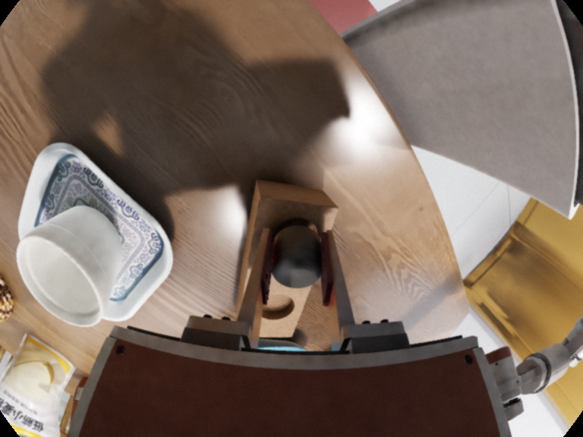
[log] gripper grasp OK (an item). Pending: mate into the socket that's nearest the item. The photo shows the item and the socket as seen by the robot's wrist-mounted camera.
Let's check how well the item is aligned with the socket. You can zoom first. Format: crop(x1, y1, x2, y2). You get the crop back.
crop(220, 190, 330, 300)
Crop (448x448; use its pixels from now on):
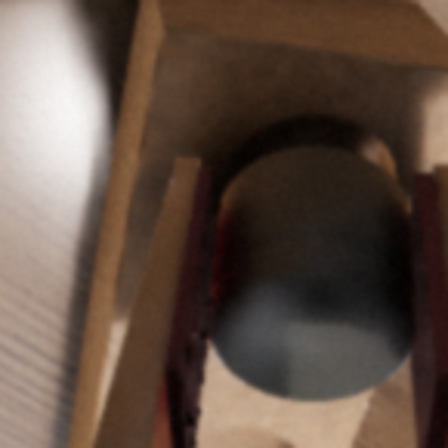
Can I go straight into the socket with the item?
No. Tilt the item's back end 16° to the right and 5° nearer to the camera, pivoting on its leading end. Then push it straight in.
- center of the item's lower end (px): (314, 220)
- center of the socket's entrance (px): (306, 198)
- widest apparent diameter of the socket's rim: 188 px
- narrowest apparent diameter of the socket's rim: 156 px
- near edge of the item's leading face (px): (283, 149)
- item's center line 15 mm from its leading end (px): (313, 286)
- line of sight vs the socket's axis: 34°
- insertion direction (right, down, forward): [-0.20, -0.44, 0.87]
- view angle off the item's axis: 43°
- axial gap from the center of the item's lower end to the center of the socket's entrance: 7.2 mm
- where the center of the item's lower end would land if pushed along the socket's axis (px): (305, 197)
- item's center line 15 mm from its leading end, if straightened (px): (336, 272)
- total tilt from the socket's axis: 17°
